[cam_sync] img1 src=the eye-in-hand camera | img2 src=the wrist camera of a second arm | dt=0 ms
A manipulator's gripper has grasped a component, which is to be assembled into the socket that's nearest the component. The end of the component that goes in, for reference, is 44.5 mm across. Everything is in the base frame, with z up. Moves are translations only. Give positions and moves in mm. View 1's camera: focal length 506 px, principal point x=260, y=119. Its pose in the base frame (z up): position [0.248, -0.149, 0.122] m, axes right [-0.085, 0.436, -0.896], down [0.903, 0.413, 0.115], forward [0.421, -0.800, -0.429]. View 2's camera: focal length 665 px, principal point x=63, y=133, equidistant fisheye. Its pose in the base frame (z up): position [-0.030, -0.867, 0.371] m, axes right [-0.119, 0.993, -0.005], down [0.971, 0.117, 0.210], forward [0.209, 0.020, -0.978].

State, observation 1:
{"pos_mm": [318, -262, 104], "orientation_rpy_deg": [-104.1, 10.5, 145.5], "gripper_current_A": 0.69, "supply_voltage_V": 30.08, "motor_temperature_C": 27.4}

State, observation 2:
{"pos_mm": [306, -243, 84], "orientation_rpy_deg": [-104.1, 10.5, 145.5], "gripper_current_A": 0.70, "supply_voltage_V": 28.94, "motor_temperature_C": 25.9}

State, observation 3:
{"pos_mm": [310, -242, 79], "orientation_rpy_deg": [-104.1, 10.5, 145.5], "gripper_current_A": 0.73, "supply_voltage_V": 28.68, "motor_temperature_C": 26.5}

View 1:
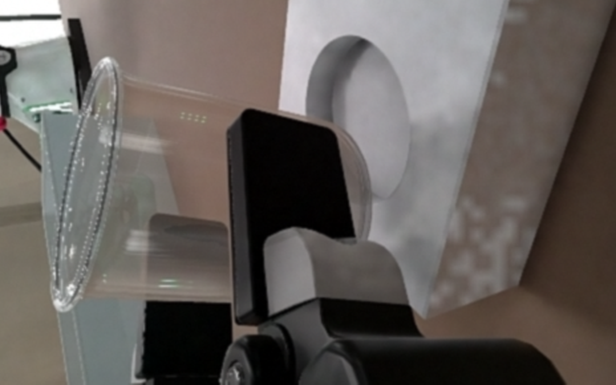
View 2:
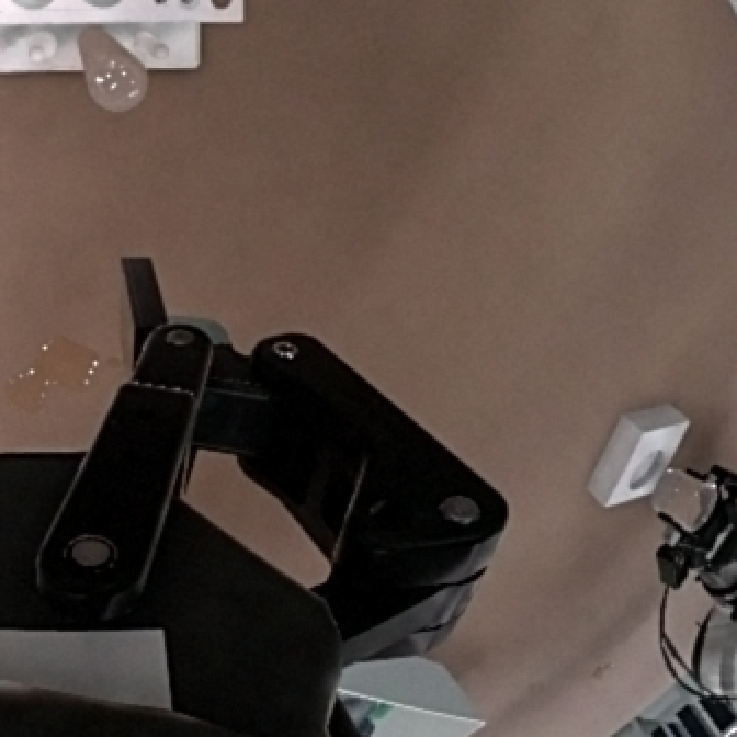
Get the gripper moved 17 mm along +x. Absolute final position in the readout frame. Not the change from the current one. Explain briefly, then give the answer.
Now at [310, -242, 79]
Move by [17, 0, 0]
x: 310 + 17 = 327
y: -242 + 0 = -242
z: 79 + 0 = 79
Answer: [327, -242, 79]
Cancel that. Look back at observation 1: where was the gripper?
[318, -262, 104]
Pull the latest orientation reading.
[-104.1, 10.5, 145.5]
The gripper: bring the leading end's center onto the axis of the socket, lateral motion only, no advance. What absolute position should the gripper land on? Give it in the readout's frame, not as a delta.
[298, -263, 79]
